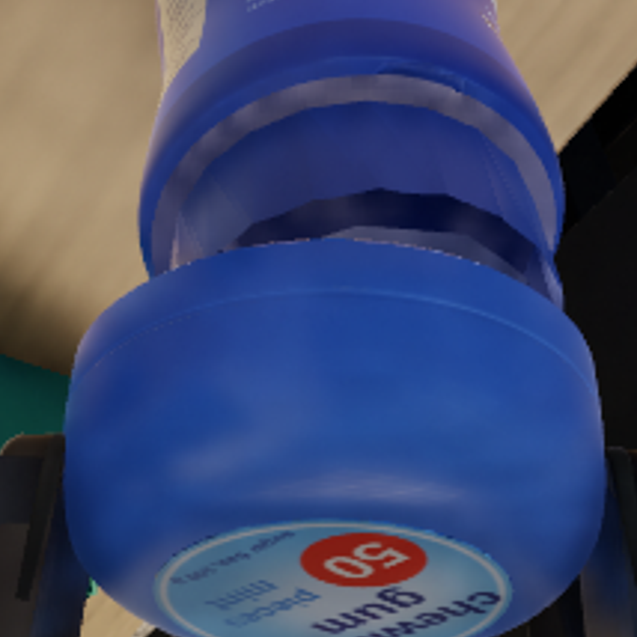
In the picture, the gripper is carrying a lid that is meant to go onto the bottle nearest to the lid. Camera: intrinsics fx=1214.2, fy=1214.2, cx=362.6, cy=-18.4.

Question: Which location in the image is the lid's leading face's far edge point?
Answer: [356, 493]

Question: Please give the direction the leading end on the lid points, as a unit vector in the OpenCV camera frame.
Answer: [-0.01, -0.69, 0.72]

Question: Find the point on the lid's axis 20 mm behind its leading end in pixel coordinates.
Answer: [335, 583]

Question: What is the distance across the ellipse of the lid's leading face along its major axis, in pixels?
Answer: 518 px

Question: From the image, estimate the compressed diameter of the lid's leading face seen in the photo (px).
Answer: 259 px

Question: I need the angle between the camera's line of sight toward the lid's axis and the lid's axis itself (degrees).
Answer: 62°

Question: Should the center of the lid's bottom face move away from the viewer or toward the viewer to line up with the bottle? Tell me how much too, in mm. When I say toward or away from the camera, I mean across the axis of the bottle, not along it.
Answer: Away, 11.3 mm

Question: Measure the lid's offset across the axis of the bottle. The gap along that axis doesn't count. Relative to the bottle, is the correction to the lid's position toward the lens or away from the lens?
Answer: Away from the lens

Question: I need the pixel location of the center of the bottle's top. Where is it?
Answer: [372, 360]

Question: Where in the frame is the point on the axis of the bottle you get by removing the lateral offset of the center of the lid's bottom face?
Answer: [384, 447]

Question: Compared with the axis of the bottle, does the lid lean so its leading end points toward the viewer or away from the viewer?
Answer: Toward

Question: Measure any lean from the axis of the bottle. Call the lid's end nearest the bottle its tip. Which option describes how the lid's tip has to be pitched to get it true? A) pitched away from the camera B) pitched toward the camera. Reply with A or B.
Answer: A

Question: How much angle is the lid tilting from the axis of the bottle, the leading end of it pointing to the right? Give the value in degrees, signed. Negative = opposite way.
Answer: 6

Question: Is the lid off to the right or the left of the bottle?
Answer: It's off to the left.

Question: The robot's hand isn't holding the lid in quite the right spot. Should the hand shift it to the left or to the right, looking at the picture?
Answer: It should shift it to the right.

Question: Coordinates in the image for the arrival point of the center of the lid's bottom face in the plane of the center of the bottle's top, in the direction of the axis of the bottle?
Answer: [327, 298]
